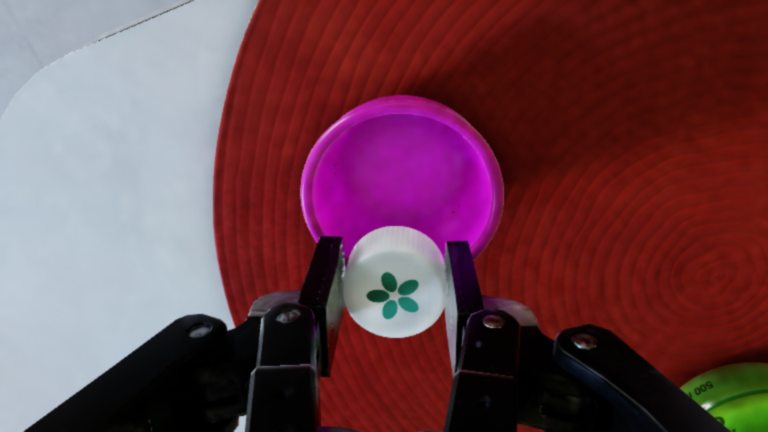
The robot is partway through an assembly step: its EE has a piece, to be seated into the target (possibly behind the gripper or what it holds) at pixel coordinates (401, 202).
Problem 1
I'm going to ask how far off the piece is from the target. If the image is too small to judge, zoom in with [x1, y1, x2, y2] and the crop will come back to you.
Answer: [250, 22, 660, 432]
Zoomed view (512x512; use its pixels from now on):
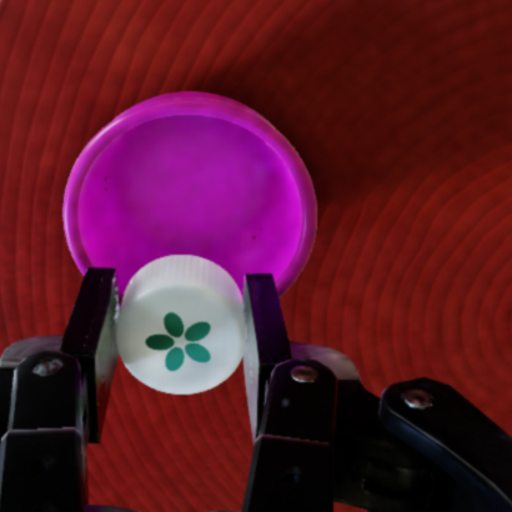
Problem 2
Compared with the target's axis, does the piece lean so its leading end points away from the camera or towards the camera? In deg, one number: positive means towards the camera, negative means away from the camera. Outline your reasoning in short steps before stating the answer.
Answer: Leading end at (182, 308)
10 mm back along its center line: (181, 328)
If it were straight, that would be at (181, 330)
The difference has a component of 2.0 px towards the camera
At about 3.62 px/mm, that's 2.0 / 3.62 = 0.6 mm
Its back end leans asin(0.6 / 10) = 3° that way, so its leading end points away from the camera
=> -3
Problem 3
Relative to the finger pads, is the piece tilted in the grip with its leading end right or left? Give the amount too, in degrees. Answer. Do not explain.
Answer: 0 degrees
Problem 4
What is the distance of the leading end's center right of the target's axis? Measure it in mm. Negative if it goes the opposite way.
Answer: -0.4
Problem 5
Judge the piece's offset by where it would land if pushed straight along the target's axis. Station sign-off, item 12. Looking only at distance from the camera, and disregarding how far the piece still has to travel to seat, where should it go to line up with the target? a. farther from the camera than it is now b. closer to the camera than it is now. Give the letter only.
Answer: b
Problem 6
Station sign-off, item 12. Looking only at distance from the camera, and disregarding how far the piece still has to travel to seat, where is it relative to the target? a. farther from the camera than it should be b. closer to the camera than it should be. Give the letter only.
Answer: a
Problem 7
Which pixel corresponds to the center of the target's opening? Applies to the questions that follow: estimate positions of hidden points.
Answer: (188, 225)
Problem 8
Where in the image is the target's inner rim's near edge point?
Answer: (195, 114)
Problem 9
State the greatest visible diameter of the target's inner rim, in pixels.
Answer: 229
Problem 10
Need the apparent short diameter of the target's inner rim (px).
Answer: 207
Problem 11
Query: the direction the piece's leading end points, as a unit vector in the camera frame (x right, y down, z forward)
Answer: [0.04, -0.40, 0.92]
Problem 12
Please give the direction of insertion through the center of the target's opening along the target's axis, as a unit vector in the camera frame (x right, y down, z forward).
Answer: [0.05, -0.45, 0.89]
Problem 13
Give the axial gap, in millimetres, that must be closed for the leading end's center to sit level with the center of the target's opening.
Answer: 1.6 mm
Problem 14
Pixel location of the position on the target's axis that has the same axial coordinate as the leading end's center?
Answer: (188, 228)
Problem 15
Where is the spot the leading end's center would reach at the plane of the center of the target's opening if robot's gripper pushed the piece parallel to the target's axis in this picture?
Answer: (182, 304)
